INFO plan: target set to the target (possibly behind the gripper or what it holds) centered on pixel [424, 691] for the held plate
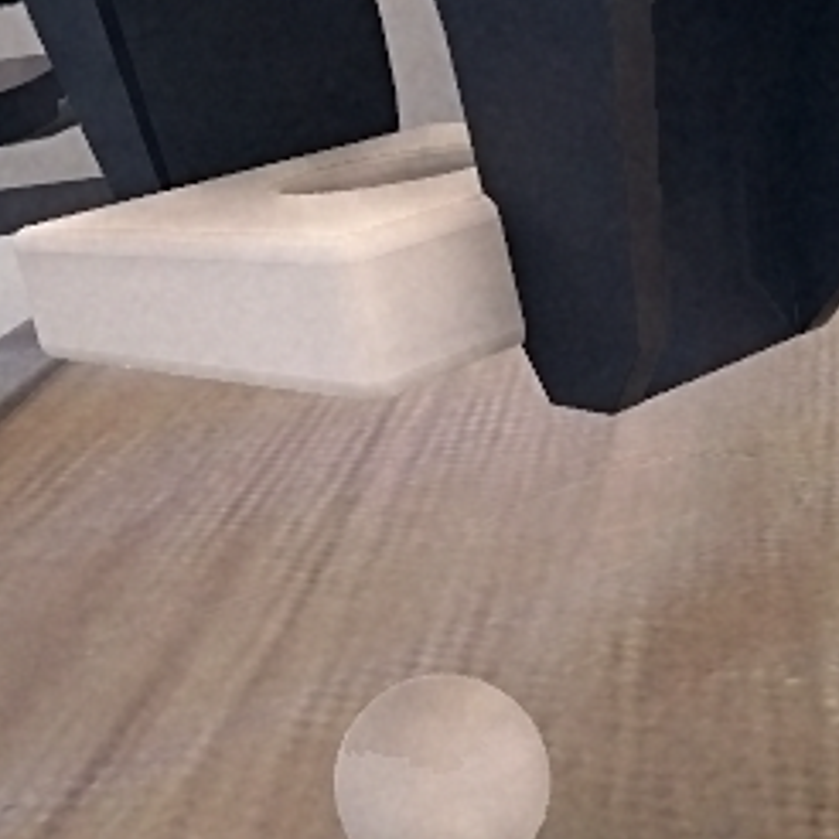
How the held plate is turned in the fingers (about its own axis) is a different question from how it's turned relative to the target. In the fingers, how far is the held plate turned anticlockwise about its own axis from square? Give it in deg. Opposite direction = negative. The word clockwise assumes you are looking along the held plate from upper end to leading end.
6
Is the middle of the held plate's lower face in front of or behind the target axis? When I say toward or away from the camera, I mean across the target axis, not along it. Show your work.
Leading end at (421, 298), target at (424, 691)
Gap along the axis ≈ 36.4 mm
Pushed straight on, it lands at (494, 690)
Its miss has a component of 13.2 px toward the viewer
Scale that way ≈ 5.35 px/mm
Offset = 13.2 / 5.35 = 2.5 mm
Answer: In front
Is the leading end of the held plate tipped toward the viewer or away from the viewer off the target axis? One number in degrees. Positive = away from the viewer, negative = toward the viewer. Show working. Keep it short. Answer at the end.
Leading end at (421, 298)
10 mm back along its center line: (397, 173)
If it were straight, that would be at (398, 174)
The difference has a component of 1.5 px away from the viewer
At about 2.44 px/mm, that's 1.5 / 2.44 = 0.6 mm
Its upper end leans asin(0.6 / 10) = 3° that way, so its leading end points toward the viewer
Answer: -3
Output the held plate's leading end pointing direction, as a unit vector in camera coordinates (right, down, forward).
[0.15, 0.92, 0.36]
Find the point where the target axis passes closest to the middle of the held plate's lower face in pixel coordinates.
(344, 304)
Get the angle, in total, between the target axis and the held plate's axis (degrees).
4°
